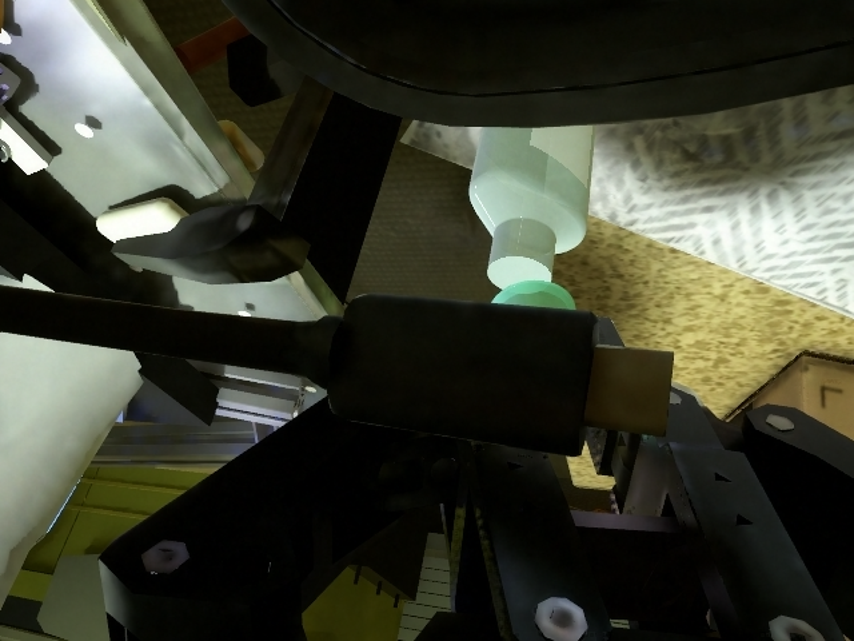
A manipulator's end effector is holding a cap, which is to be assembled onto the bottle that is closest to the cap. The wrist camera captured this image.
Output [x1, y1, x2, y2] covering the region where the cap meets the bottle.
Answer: [430, 180, 620, 370]
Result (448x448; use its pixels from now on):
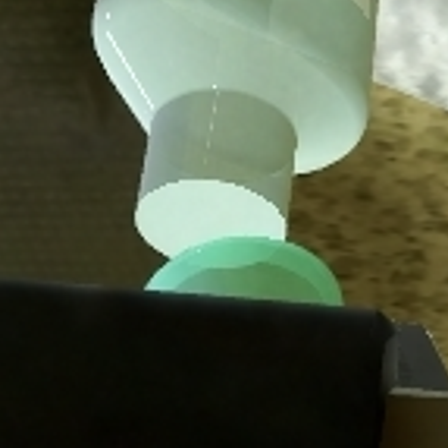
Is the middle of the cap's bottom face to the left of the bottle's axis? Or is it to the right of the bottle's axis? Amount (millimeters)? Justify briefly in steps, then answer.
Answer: Leading end at (239, 312), bottle at (209, 225)
Gap along the axis ≈ 13.1 mm
Pushed straight on, it lands at (251, 215)
Its miss has a component of 40.1 px right
Scale that way ≈ 8.74 px/mm
Offset = 40.1 / 8.74 = 4.6 mm
Answer: Right, 4.6 mm
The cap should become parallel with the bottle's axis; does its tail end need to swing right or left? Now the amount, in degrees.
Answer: Left, 10 degrees
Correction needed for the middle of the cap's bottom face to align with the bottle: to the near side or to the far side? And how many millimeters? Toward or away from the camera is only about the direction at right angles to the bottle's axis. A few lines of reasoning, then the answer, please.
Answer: Leading end at (239, 312), bottle at (209, 225)
Gap along the axis ≈ 13.1 mm
Pushed straight on, it lands at (251, 215)
Its miss has a component of 15.4 px to the near side
Scale that way ≈ 5.04 px/mm
Offset = 15.4 / 5.04 = 3.1 mm
Answer: Far side, 3.1 mm
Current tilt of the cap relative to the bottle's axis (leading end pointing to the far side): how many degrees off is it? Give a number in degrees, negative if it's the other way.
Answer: +16
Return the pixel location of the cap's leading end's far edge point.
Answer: (232, 385)
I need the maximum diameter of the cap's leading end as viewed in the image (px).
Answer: 205 px
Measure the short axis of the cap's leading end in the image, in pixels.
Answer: 148 px
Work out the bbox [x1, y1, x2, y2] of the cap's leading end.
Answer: [137, 233, 342, 384]
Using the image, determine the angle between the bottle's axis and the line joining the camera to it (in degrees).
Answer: 55 degrees
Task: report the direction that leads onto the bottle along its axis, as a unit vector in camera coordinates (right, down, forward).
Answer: [0.19, -0.85, 0.50]
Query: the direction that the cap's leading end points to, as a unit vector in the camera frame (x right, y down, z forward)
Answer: [0.03, -0.69, 0.73]
